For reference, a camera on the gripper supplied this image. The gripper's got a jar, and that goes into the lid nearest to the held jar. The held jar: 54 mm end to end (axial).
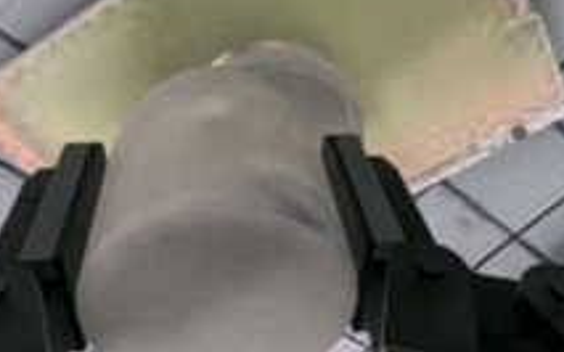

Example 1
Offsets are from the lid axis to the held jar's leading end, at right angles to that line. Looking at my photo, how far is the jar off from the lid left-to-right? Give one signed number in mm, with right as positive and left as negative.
-14.7 mm

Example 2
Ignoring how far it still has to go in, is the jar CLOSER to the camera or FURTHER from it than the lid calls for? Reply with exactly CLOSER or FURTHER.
CLOSER

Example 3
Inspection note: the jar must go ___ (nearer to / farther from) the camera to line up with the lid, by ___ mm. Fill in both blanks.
Farther from, 4.0 mm

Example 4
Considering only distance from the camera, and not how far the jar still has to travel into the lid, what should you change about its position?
Move it farther from the camera
